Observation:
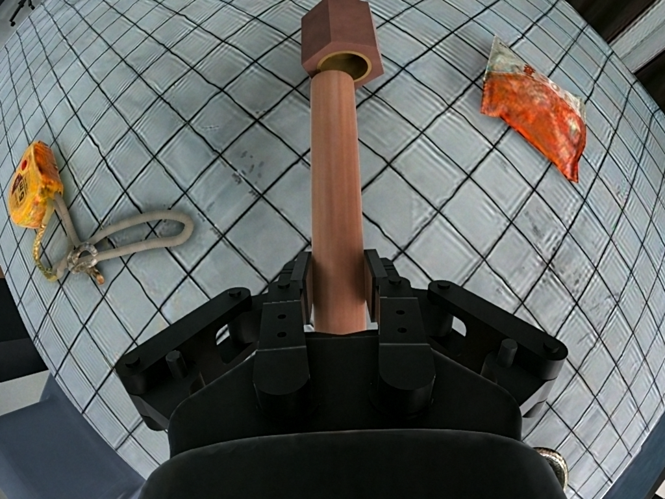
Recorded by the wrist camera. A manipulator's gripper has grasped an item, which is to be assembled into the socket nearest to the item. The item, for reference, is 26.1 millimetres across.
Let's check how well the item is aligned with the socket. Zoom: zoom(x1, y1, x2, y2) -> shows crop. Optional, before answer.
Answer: zoom(250, 0, 490, 240)
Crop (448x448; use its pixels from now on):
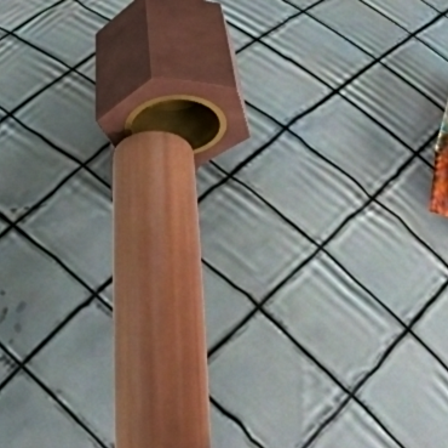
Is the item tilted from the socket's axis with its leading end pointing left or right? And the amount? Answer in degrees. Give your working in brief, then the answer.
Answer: Leading end at (153, 153)
50 mm back along its center line: (157, 286)
If it were straight, that would be at (161, 288)
The difference has a component of 3.8 px left
At about 3.41 px/mm, that's 3.8 / 3.41 = 1.1 mm
Its back end leans asin(1.1 / 50) = 1° that way, so its leading end points right
So: Right, 1°
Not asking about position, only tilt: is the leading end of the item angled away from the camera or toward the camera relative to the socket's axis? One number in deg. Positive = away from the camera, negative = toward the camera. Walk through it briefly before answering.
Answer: Leading end at (153, 153)
50 mm back along its center line: (157, 286)
If it were straight, that would be at (161, 288)
The difference has a component of 2.1 px toward the camera
At about 1.34 px/mm, that's 2.1 / 1.34 = 1.6 mm
Its back end leans asin(1.6 / 50) = 2° that way, so its leading end points away from the camera
So: 2
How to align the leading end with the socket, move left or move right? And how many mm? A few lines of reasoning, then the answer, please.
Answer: Leading end at (153, 153), socket at (175, 127)
Gap along the axis ≈ 5.0 mm
Pushed straight in, it lands at (152, 142)
Its miss has a component of 24.3 px left
Scale that way ≈ 3.08 px/mm
Offset = 24.3 / 3.08 = 7.9 mm
So: Right, 7.9 mm
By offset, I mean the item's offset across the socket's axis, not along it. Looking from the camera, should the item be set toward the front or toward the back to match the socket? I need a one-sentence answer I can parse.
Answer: It should be set toward the front.
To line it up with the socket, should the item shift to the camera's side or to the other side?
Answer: the camera's side
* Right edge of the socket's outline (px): (220, 125)
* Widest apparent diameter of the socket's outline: 89 px
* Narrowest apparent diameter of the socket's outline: 53 px
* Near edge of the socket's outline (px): (174, 99)
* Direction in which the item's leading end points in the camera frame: [-0.03, -0.99, 0.12]
